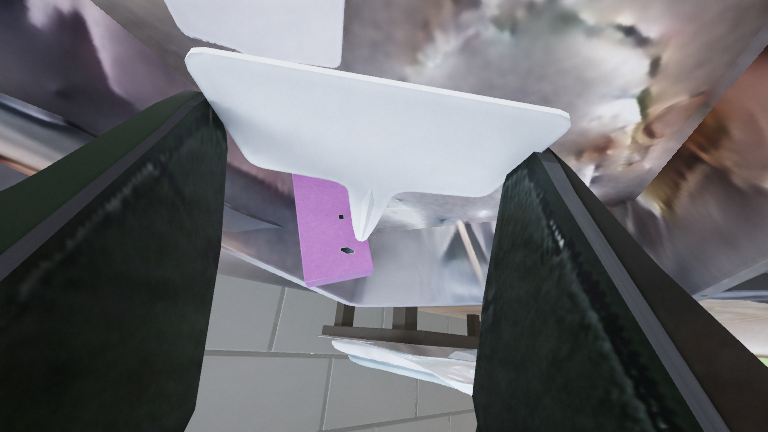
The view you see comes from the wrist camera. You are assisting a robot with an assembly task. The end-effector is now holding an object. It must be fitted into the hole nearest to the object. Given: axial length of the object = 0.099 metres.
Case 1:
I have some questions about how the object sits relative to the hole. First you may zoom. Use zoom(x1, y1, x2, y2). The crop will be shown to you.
zoom(310, 180, 410, 280)
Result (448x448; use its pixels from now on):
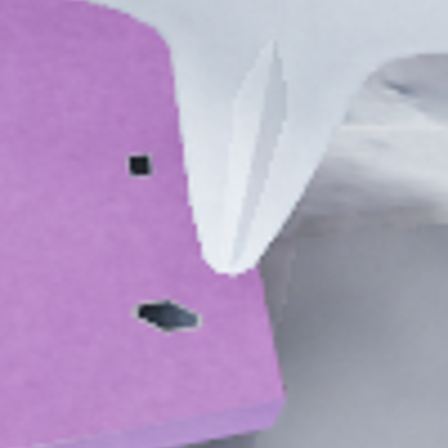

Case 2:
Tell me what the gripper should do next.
Tilt the object's tail end 4 degrees further from the camera, pivoting on its leading end. Move the object 6.2 mm to the left and 0.5 mm further from the camera. Then push it straight in.

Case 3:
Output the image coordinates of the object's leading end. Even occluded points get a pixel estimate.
x=227, y=269

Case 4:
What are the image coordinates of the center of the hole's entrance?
x=167, y=315

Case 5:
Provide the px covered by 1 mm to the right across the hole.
7.9

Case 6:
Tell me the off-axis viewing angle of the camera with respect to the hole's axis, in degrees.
16 degrees

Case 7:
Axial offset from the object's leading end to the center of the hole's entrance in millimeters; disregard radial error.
23.3 mm
